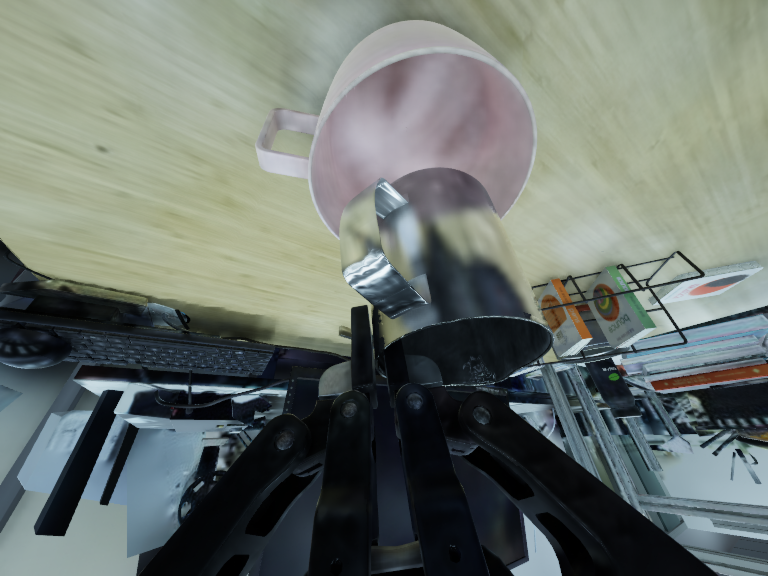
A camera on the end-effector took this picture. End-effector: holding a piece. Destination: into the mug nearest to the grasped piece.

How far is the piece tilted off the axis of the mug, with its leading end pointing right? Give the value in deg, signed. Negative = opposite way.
-1.3
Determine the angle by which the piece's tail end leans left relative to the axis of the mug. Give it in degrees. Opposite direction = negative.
-1.3
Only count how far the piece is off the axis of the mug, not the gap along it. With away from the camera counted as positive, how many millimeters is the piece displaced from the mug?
16 mm
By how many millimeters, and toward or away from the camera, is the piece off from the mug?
16 mm away from the camera.
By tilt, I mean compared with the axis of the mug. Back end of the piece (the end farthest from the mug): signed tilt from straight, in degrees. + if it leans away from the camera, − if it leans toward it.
-5.0°
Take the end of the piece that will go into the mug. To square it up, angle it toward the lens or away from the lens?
Toward the lens
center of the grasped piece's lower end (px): [426, 228]
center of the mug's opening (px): [418, 194]
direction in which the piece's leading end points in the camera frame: [-0.05, -0.78, 0.62]
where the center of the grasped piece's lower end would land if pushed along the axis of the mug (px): [423, 215]
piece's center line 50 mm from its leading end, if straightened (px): [440, 297]
